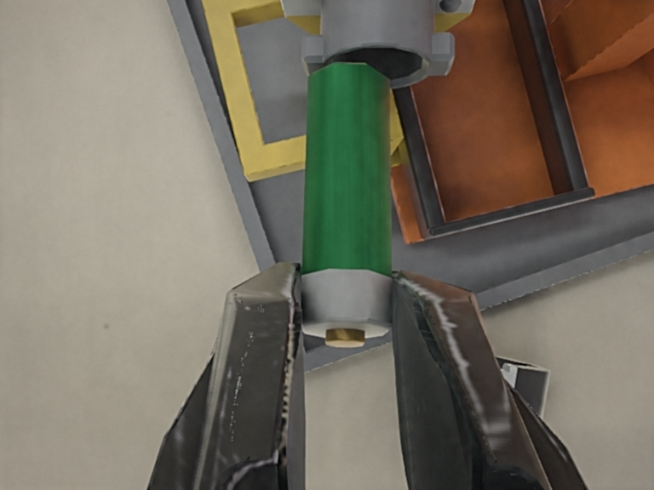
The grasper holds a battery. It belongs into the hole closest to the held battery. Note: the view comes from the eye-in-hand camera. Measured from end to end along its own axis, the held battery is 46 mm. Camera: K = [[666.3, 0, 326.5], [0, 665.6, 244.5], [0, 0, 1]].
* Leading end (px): (347, 82)
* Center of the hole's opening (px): (376, 69)
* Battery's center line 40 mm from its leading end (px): (345, 306)
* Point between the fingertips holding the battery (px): (344, 284)
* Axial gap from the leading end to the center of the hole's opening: 2 mm
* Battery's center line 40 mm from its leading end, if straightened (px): (345, 311)
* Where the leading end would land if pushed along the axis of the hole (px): (347, 70)

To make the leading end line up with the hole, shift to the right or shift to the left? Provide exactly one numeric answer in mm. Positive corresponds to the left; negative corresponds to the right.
-5

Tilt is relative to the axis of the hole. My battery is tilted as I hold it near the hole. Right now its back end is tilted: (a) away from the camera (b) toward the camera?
b

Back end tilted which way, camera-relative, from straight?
Toward the camera.
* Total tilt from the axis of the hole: 10°
